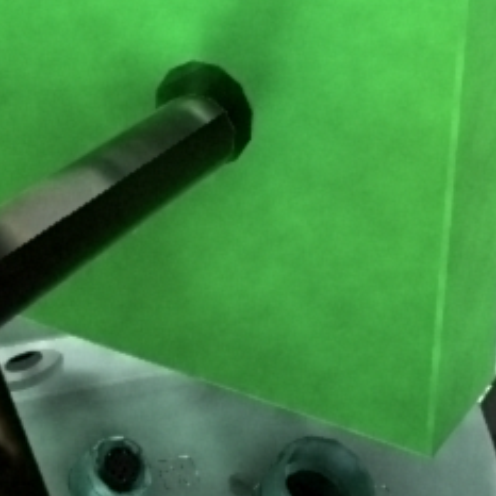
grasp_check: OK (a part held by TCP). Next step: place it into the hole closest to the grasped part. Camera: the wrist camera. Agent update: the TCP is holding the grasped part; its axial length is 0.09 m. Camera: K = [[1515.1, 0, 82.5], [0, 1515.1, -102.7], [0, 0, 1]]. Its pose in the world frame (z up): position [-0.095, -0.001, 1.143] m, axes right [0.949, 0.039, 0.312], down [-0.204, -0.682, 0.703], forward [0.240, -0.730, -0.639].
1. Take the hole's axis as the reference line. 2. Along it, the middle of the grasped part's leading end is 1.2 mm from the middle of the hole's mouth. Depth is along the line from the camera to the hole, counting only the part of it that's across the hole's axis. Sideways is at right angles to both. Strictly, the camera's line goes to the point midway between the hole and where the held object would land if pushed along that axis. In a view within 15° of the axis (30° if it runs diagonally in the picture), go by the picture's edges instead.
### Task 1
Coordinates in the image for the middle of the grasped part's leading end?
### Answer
(204, 128)

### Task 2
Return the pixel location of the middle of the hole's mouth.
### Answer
(202, 114)

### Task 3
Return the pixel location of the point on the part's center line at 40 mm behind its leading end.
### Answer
(26, 246)

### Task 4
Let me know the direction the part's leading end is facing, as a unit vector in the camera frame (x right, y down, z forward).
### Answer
[0.50, -0.16, 0.85]

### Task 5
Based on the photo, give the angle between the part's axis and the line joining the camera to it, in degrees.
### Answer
31°

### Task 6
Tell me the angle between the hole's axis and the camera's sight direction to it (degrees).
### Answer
33°

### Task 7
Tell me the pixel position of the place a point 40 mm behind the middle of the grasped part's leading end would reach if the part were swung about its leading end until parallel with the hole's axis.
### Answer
(8, 238)

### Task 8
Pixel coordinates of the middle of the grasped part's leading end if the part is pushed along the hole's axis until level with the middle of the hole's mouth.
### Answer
(208, 126)

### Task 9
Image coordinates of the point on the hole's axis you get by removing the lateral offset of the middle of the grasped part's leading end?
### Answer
(198, 116)

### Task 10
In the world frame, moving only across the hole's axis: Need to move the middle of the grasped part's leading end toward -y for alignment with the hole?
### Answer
no

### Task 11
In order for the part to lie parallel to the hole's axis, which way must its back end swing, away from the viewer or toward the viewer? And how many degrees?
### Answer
away, 2°

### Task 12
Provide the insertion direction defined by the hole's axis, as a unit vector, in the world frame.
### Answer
[0.75, -0.48, -0.46]

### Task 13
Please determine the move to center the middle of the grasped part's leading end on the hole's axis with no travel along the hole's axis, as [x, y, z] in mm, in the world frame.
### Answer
[-0.3, 0.8, -1.3]

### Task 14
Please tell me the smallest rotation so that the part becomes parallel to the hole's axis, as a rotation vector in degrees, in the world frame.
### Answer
[-1, -3, 1]
